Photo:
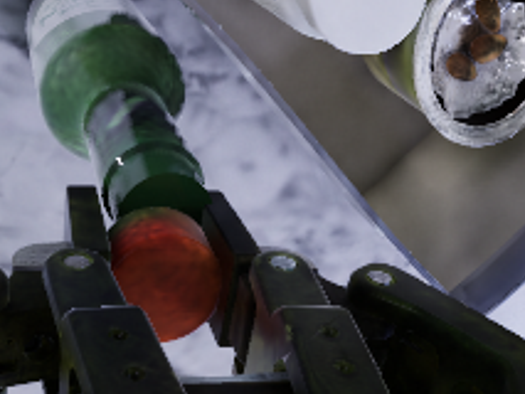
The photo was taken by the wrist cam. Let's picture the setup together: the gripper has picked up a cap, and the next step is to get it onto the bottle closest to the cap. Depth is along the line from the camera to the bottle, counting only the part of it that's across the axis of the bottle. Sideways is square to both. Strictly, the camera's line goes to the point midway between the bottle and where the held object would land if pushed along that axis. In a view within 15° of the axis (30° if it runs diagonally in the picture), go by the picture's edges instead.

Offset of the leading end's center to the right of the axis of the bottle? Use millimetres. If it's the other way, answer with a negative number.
-6.1
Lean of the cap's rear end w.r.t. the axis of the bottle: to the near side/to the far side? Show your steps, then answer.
If it were straight, the cap would be seen about 35° from end-on
It's seen about 30° from end-on
Its rear end leans 35 - 30 = 5° to the near side, so its leading end points to the far side
Answer: Near side
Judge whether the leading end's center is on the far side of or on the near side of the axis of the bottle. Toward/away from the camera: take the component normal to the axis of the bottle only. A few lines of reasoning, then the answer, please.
Leading end at [151, 259], bottle at [165, 218]
Gap along the axis ≈ 5.8 mm
Pushed straight on, it lands at [147, 245]
Its miss has a component of 18.9 px to the far side
Scale that way ≈ 3.66 px/mm
Offset = 18.9 / 3.66 = 5.2 mm
Answer: Far side
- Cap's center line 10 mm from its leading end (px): [159, 281]
